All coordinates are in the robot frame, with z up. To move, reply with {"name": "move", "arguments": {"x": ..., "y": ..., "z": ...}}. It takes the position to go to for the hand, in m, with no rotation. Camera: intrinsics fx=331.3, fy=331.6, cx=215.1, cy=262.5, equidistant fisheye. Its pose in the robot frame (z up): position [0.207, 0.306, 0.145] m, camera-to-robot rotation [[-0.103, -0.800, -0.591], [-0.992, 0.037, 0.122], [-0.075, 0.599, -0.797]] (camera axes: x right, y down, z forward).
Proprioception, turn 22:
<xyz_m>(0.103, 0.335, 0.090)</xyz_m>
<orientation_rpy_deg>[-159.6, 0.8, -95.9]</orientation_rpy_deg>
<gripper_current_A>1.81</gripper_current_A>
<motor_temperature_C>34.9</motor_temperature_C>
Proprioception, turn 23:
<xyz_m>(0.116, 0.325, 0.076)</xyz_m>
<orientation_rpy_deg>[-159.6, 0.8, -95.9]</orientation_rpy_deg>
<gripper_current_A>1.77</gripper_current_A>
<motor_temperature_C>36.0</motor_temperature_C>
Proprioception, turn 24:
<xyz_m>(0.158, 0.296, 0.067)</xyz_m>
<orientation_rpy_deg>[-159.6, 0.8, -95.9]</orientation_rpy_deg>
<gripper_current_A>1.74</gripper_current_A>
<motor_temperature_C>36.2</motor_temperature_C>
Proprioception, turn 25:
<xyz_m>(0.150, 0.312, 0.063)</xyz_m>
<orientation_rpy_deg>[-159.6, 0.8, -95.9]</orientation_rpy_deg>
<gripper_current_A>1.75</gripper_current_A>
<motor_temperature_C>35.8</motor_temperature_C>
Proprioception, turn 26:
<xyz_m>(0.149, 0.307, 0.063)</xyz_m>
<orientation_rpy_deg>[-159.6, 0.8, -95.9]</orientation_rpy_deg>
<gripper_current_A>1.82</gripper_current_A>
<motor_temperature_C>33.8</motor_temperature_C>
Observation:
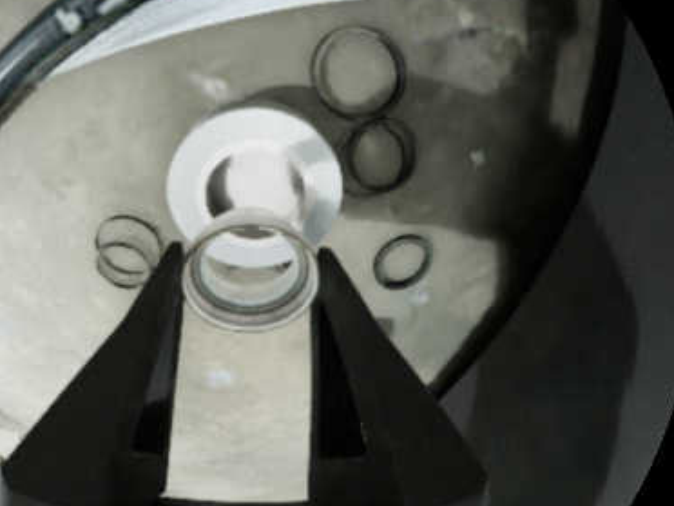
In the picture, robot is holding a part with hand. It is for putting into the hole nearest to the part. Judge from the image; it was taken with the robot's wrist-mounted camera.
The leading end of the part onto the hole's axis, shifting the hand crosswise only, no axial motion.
{"name": "move", "arguments": {"x": 0.154, "y": 0.304, "z": 0.063}}
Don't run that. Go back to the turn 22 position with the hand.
{"name": "move", "arguments": {"x": 0.103, "y": 0.335, "z": 0.090}}
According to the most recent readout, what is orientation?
[-159.6, 0.8, -95.9]
